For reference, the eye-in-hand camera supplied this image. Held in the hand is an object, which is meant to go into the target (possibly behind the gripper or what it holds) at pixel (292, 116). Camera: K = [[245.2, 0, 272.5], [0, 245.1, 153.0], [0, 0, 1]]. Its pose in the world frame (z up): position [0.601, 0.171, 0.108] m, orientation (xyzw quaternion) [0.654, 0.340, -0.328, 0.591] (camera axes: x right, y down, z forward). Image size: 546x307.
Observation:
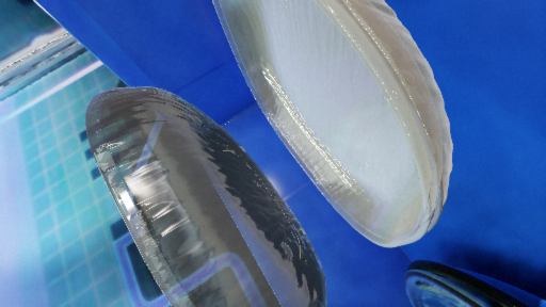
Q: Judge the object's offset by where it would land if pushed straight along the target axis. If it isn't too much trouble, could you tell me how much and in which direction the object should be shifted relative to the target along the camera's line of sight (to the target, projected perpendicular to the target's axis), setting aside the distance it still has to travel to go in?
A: 11.0 mm toward the camera
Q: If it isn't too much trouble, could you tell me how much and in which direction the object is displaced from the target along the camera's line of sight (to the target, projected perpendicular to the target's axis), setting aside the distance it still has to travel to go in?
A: 11.0 mm away from the camera
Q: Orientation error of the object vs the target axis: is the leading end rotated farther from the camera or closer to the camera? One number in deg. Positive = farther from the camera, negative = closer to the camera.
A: -7.5
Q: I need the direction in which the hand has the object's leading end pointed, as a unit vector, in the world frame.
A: [-0.08, 0.13, -0.99]
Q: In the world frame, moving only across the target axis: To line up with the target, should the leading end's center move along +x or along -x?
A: -x
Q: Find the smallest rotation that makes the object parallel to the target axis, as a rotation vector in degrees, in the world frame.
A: [-8, -5, 0]
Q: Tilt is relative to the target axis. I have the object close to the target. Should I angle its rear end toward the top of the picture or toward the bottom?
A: Top
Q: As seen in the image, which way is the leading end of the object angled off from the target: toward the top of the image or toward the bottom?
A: top
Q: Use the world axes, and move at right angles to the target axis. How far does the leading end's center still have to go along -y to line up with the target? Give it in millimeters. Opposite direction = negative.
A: -11.6
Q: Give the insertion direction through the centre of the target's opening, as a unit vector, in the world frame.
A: [0.00, 0.00, -1.00]
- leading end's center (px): (260, 183)
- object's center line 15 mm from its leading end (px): (237, 200)
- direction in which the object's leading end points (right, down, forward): [0.78, -0.62, -0.05]
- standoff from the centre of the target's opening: 31.4 mm
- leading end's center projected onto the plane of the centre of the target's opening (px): (309, 150)
